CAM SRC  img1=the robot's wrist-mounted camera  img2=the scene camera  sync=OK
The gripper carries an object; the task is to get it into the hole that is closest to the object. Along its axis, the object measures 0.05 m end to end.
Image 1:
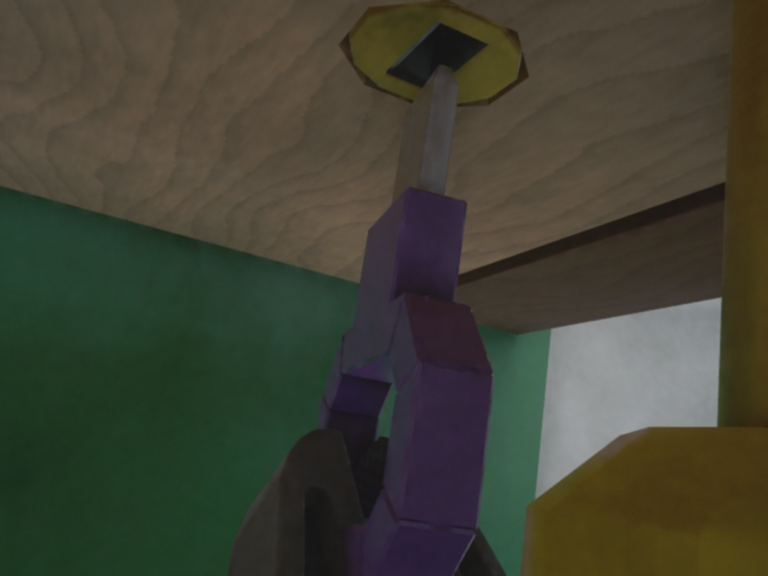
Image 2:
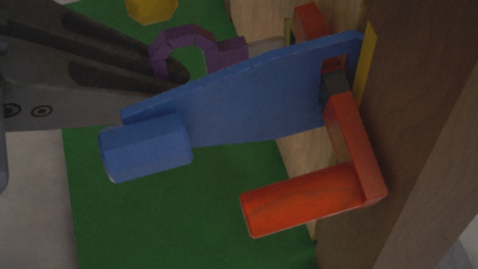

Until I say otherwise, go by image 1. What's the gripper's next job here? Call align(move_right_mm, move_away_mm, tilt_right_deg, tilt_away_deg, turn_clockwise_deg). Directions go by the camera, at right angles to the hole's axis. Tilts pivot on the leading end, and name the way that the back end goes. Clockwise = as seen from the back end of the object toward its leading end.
align(-0.4, -0.2, -1, 1, 11)
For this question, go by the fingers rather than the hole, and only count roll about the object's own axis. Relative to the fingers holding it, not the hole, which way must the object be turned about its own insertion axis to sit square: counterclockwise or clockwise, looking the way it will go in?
Clockwise
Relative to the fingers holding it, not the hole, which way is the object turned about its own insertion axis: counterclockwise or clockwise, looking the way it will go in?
Counterclockwise
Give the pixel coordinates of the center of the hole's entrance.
(433, 59)
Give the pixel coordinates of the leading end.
(434, 81)
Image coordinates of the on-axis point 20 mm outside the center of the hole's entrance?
(404, 236)
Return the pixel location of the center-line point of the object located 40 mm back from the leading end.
(377, 467)
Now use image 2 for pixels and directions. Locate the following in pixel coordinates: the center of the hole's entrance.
(292, 43)
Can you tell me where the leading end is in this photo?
(286, 45)
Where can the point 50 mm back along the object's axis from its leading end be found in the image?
(154, 76)
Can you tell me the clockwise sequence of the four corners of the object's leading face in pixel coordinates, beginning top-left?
(285, 34), (287, 38), (287, 56), (285, 52)
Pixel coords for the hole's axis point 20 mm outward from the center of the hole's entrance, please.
(240, 55)
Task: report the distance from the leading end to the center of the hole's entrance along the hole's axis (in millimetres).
2.5 mm
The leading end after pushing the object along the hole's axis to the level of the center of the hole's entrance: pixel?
(292, 44)
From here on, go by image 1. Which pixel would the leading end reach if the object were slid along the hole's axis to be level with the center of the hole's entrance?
(437, 60)
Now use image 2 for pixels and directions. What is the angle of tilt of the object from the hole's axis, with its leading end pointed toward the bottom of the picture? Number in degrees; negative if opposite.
0.4
